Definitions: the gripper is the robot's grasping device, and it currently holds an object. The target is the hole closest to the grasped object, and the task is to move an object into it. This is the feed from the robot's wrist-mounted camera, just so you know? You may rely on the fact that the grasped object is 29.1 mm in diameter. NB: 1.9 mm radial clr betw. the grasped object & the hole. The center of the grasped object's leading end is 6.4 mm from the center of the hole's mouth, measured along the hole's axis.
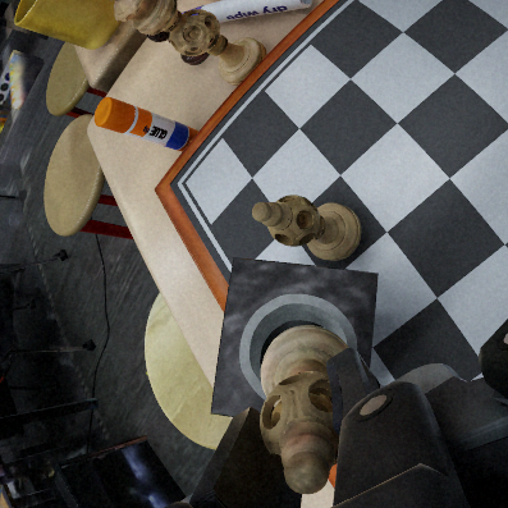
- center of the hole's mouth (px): [298, 351]
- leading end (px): [308, 368]
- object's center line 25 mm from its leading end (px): [307, 395]
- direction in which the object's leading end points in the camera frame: [-0.01, -0.20, 0.98]
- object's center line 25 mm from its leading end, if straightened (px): [307, 361]
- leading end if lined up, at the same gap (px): [297, 349]
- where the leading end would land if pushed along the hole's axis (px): [308, 370]
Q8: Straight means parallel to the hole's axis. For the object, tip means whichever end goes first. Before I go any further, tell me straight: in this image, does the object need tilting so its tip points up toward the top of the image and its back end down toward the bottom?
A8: No
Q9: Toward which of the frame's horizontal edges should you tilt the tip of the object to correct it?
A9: Toward the bottom edge
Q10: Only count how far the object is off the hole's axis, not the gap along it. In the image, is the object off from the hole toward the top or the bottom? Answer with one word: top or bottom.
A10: bottom
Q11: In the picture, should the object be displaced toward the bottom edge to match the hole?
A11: No
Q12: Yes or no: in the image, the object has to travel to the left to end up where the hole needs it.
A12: Yes
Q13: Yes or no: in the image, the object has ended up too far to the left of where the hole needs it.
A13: No
